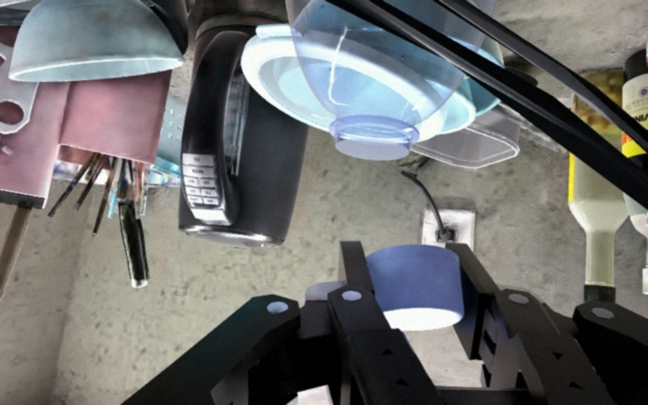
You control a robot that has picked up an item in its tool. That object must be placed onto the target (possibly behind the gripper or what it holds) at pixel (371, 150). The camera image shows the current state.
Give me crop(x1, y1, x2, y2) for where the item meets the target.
crop(280, 80, 590, 390)
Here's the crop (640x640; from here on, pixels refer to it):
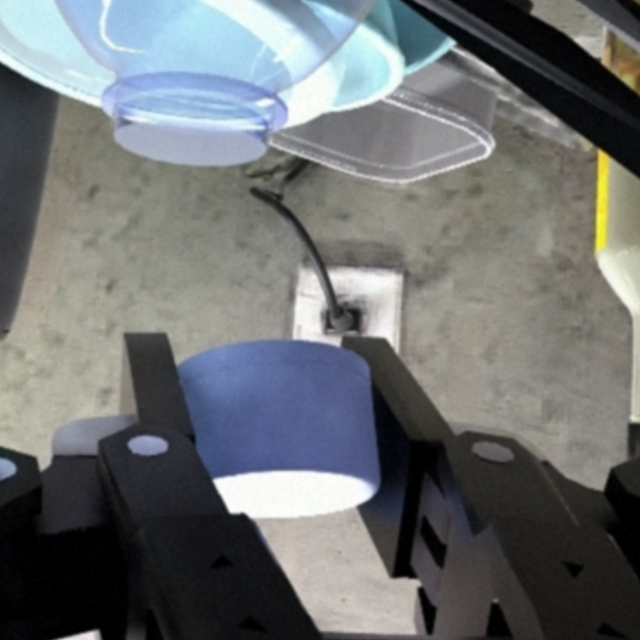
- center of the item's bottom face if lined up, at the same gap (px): (166, 365)
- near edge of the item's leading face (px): (272, 338)
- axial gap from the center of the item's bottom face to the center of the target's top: 36 mm
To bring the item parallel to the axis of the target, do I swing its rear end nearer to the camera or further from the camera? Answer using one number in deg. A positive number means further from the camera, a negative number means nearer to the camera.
+16
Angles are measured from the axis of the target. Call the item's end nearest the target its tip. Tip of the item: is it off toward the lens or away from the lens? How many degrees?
Away from the lens, 16°
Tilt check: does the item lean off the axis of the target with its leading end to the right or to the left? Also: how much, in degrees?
8° left
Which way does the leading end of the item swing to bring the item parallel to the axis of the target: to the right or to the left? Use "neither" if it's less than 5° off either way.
right
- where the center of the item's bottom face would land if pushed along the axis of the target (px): (287, 149)
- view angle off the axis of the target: 73°
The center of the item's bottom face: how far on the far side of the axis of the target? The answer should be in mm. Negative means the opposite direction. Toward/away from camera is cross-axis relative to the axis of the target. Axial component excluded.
-2
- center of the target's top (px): (189, 144)
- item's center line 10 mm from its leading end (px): (273, 439)
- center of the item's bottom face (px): (268, 376)
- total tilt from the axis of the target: 18°
